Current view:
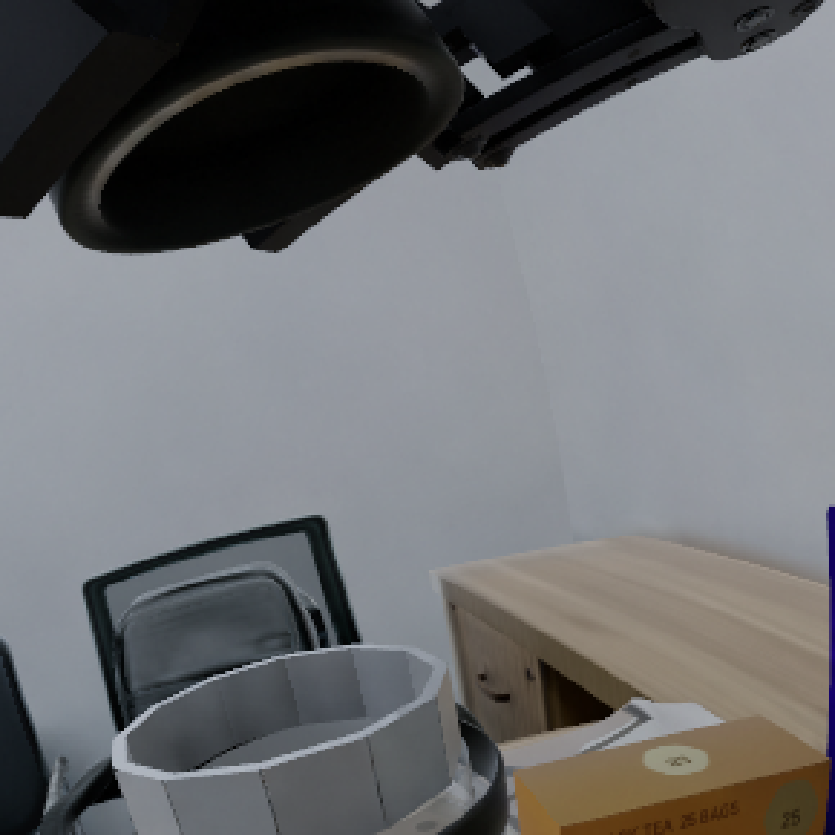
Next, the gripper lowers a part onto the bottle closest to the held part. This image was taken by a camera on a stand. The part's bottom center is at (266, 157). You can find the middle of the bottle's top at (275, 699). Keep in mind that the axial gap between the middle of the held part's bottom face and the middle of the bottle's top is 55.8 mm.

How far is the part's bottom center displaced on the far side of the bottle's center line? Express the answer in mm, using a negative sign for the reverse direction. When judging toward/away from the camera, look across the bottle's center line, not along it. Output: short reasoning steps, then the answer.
Bottom at (266, 157), bottle at (275, 699)
Gap along the axis ≈ 55.8 mm
Pushed straight on, it lands at (391, 660)
Its miss has a component of 12.0 px away from the camera
Scale that way ≈ 2.69 px/mm
Offset = 12.0 / 2.69 = 4.5 mm
=> +4.5

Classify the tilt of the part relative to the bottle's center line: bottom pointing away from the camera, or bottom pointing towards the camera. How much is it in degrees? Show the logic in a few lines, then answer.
If it were straight, the part would be seen about 111° from end-on
It's seen about 115° from end-on
Its top leans 115 - 111 = 4° away from the camera, so its bottom points towards the camera
=> Towards, 4°

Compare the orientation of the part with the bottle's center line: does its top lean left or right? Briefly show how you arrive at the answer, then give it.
Bottom at (266, 157)
10 mm back along its center line: (229, 88)
If it were straight, that would be at (243, 81)
The difference has a component of 15.3 px left
At about 10.22 px/mm, that's 15.3 / 10.22 = 1.5 mm
Its top leans asin(1.5 / 10) = 9° that way, so its bottom points right
=> Left

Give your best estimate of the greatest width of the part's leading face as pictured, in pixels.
430 px

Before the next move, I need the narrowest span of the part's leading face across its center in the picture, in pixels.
168 px
